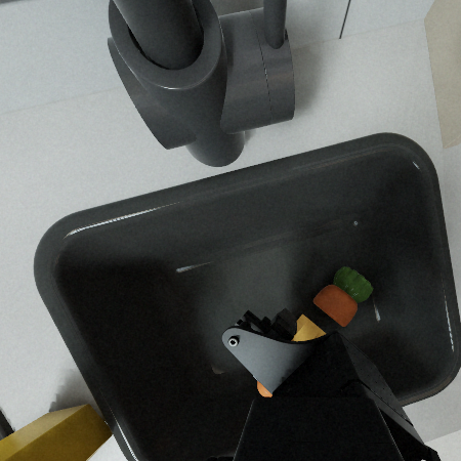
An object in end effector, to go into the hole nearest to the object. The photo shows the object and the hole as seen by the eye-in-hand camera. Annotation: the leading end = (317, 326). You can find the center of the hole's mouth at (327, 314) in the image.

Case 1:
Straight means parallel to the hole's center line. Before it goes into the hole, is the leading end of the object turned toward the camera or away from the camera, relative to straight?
away

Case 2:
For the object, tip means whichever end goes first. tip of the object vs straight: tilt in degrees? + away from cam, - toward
+5°

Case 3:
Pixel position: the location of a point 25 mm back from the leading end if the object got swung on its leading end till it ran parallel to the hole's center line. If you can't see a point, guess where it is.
(297, 350)

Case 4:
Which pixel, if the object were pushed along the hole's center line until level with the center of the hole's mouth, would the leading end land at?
(327, 314)

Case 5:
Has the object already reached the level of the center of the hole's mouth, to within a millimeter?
no

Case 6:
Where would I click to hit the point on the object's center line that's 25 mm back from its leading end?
(297, 351)
